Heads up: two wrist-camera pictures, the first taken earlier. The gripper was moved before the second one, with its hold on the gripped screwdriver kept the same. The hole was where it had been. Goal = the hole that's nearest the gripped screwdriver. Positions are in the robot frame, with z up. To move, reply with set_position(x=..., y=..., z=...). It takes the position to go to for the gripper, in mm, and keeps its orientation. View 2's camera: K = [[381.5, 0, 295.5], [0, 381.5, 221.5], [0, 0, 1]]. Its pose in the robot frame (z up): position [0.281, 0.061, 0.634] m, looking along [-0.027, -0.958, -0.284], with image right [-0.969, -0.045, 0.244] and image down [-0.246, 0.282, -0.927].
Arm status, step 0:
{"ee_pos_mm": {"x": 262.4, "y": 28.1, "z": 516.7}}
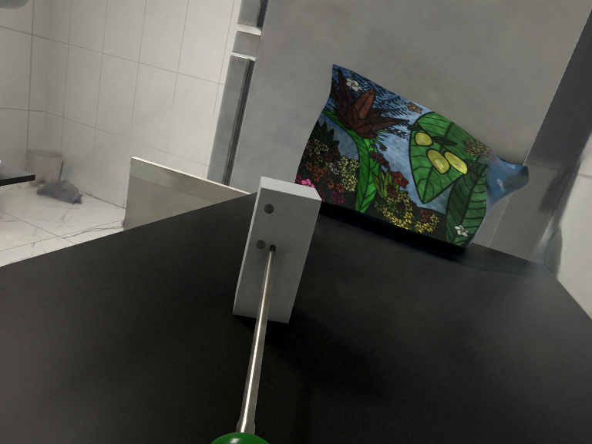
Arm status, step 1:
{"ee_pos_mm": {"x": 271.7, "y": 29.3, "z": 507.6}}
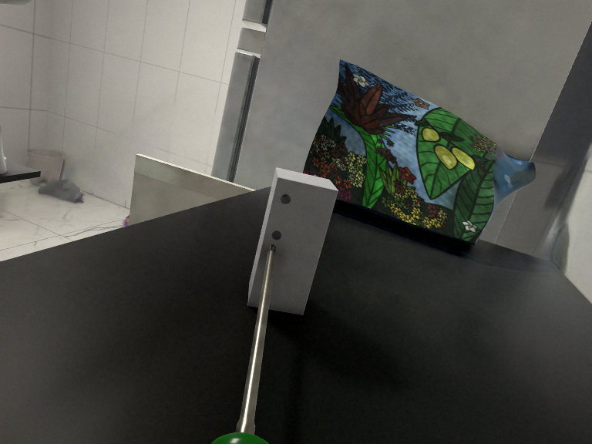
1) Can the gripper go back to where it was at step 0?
set_position(x=262.4, y=28.1, z=516.7)
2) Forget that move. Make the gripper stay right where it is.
set_position(x=271.7, y=29.3, z=507.6)
